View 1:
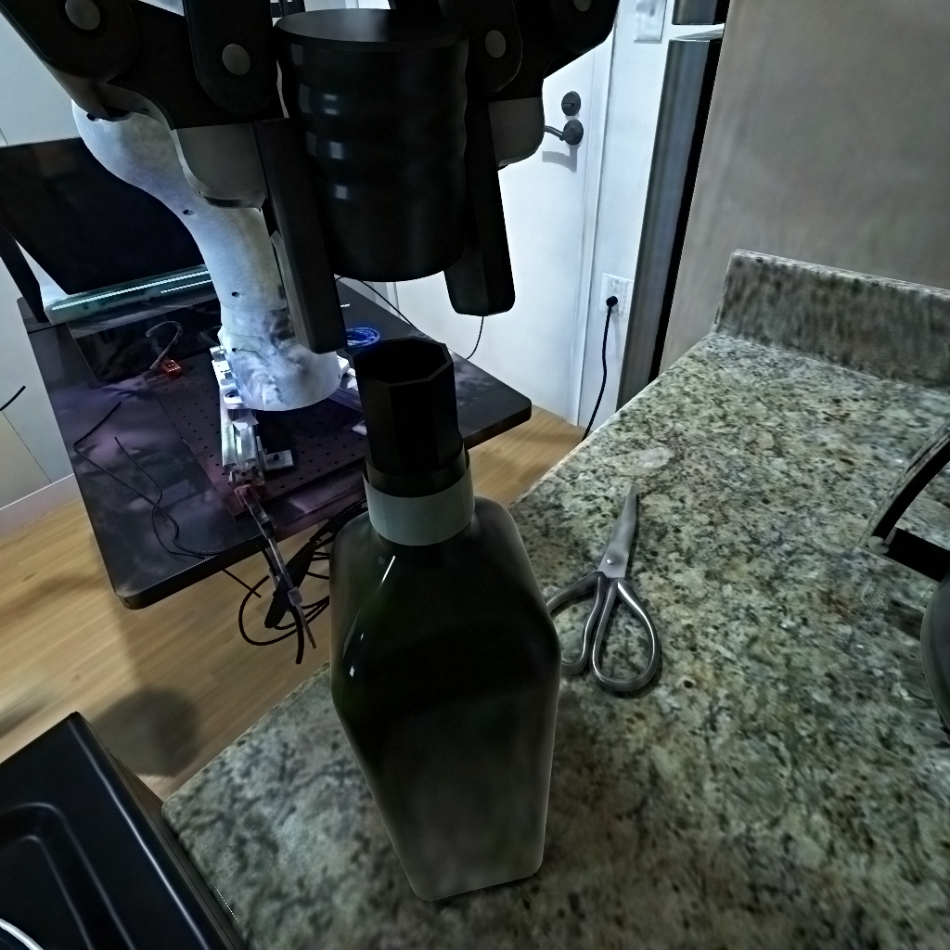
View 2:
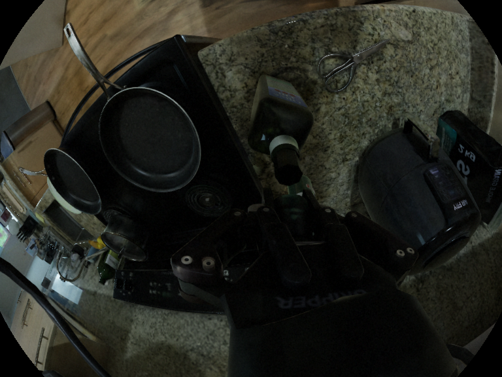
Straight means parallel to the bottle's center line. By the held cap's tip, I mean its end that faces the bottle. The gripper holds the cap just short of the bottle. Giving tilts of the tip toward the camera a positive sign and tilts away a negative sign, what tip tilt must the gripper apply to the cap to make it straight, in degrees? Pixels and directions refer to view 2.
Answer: -7°

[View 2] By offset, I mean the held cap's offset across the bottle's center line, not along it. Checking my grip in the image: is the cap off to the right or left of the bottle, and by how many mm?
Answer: Left, 3.8 mm

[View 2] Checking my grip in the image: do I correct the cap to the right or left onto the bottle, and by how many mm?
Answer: Right, 3.8 mm

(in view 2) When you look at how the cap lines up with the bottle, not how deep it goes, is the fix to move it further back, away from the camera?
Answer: No
